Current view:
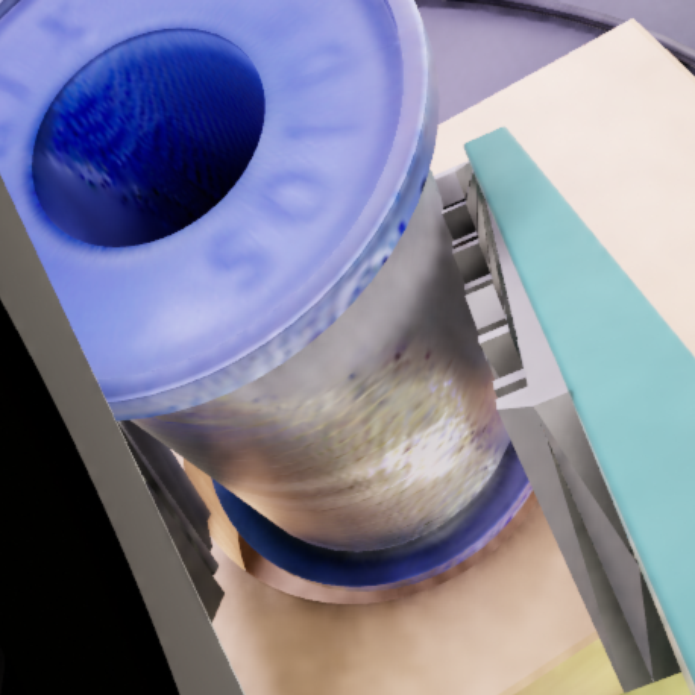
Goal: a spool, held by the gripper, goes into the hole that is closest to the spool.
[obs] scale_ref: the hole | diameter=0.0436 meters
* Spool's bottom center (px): (380, 414)
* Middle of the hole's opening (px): (369, 420)
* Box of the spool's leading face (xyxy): [216, 256, 558, 591]
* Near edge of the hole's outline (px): (429, 591)
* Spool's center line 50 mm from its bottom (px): (158, 147)
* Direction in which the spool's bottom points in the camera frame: [0.25, 0.35, 0.90]
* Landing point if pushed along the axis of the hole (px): (387, 433)
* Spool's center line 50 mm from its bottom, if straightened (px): (265, 76)
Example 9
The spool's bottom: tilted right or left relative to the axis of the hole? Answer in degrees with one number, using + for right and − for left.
+10
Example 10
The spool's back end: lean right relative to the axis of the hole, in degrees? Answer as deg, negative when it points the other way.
-10
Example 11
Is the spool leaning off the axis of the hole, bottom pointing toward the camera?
No
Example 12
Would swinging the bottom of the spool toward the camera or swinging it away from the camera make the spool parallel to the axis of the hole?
Toward
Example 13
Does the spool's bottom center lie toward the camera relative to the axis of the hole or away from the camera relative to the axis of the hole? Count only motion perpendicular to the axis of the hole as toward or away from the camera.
Toward
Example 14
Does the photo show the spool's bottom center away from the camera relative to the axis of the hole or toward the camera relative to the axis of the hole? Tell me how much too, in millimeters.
Toward, 2 mm
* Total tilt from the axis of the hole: 10 deg
